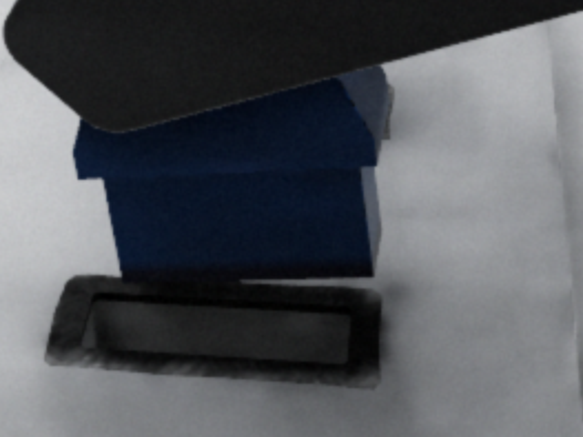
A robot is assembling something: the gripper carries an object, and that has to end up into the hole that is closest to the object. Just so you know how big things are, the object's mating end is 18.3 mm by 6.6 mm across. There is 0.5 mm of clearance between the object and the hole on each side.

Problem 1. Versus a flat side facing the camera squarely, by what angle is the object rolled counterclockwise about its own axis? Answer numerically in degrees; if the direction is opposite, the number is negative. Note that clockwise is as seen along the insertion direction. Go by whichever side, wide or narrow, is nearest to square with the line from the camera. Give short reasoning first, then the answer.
Across its bottom, its midline runs from (130, 259) to (378, 253)
Square to the camera, that would run from (128, 274) to (377, 238)
So it's rolled about 13° clockwise
=> -13

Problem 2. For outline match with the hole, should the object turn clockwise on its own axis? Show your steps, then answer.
Across its bottom, its midline runs from (130, 259) to (378, 253)
Matched to the hole, that would run from (129, 263) to (378, 249)
So it's rolled about 3° clockwise
=> No

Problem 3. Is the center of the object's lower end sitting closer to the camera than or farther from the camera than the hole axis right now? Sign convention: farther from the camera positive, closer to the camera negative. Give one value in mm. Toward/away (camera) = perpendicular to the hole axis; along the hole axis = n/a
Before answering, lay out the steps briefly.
Bottom at (251, 256), hole at (215, 326)
Gap along the axis ≈ 4.1 mm
Pushed straight in, it lands at (251, 302)
Its miss has a component of 23.9 px farther from the camera
Scale that way ≈ 7.41 px/mm
Offset = 23.9 / 7.41 = 3.2 mm
=> 3.2

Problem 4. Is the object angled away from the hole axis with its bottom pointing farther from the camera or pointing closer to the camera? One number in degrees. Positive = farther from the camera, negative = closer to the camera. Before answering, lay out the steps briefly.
Bottom at (251, 256)
10 mm back along its center line: (232, 138)
If it were straight, that would be at (250, 138)
The difference has a component of 0.9 px farther from the camera
At about 6.61 px/mm, that's 0.9 / 6.61 = 0.1 mm
Its top leans asin(0.1 / 10) = 1° that way, so its bottom points closer to the camera
=> -1
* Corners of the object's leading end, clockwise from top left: (139, 237), (382, 229), (373, 277), (122, 283)
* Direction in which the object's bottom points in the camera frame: [0.23, 0.87, 0.44]
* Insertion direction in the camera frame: [0.11, 0.87, 0.48]
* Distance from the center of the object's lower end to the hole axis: 4.2 mm
